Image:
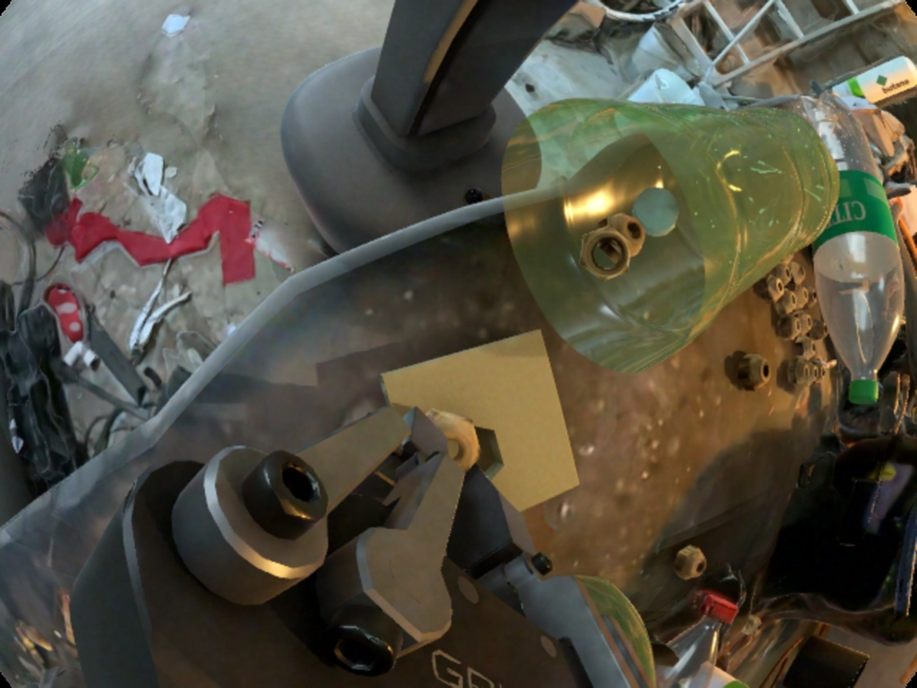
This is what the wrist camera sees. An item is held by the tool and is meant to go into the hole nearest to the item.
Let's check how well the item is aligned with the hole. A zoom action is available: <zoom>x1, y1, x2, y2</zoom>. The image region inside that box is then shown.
<zoom>310, 350, 560, 600</zoom>
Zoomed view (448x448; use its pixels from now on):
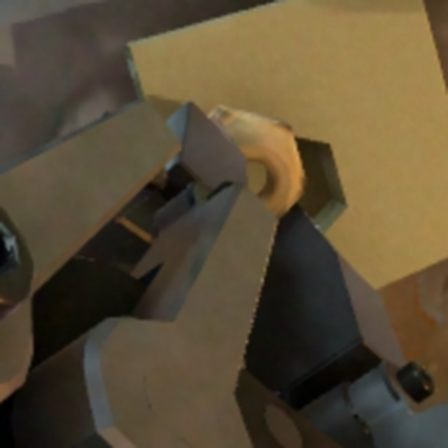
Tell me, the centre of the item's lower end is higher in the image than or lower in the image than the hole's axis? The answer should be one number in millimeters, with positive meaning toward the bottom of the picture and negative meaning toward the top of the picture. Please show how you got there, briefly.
Leading end at (234, 165), hole at (282, 196)
Gap along the axis ≈ 8.6 mm
Pushed straight in, it lands at (226, 159)
Its miss has a component of 39.1 px toward the top of the picture
Scale that way ≈ 4.23 px/mm
Offset = 39.1 / 4.23 = 9.2 mm
So: -9.2
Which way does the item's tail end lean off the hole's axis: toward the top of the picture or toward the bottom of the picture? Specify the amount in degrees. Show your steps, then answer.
Leading end at (234, 165)
10 mm back along its center line: (243, 175)
If it were straight, that would be at (245, 173)
The difference has a component of 2.2 px toward the bottom of the picture
At about 4.84 px/mm, that's 2.2 / 4.84 = 0.5 mm
Its tail end leans asin(0.5 / 10) = 3° that way, so its leading end points toward the top of the picture
So: 3 degrees down
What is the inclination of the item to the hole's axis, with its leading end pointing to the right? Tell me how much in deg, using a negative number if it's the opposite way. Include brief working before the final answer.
Leading end at (234, 165)
10 mm back along its center line: (243, 175)
If it were straight, that would be at (245, 173)
The difference has a component of 1.8 px to the left
At about 4.85 px/mm, that's 1.8 / 4.85 = 0.4 mm
Its tail end leans asin(0.4 / 10) = 2° that way, so its leading end points to the right
So: 2
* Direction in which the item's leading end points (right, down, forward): [-0.22, 0.04, 0.97]
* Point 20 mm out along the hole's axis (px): (309, 215)
